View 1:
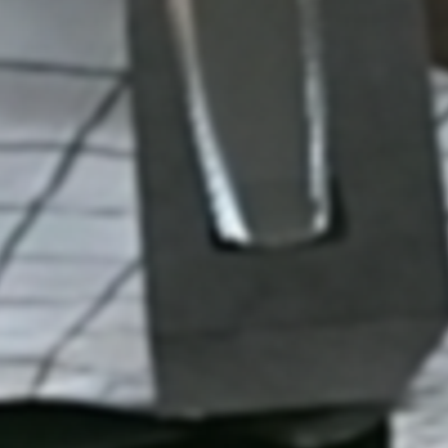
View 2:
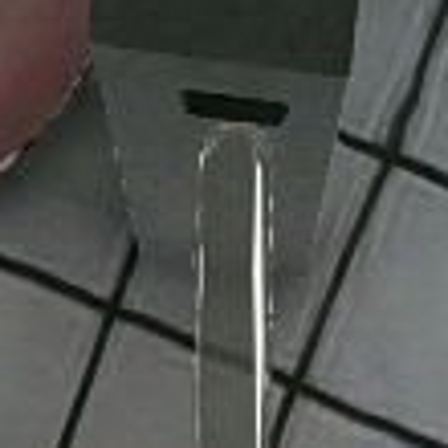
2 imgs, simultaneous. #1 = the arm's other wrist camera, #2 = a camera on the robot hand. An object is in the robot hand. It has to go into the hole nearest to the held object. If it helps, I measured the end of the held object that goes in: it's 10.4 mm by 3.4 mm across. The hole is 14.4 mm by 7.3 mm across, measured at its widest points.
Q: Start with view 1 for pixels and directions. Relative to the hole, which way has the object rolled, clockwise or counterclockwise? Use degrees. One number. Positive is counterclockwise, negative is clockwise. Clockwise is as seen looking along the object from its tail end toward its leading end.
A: -1
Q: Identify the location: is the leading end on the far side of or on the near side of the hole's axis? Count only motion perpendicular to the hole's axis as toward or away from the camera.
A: near side
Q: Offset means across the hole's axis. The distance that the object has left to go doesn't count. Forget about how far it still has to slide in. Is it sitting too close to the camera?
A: Yes
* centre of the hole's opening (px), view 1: [277, 213]
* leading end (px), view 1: [276, 233]
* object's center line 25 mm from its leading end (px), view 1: [265, 154]
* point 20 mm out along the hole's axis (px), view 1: [288, 152]
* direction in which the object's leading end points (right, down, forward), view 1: [0.03, 0.34, 0.94]
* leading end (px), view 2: [236, 125]
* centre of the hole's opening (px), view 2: [233, 108]
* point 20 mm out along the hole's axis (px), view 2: [219, 262]
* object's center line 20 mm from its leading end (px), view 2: [233, 283]
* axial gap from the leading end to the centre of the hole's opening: 3 mm
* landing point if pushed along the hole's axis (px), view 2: [238, 98]
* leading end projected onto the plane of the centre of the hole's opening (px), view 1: [274, 241]
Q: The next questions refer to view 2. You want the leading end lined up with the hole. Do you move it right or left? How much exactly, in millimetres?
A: 1 mm left
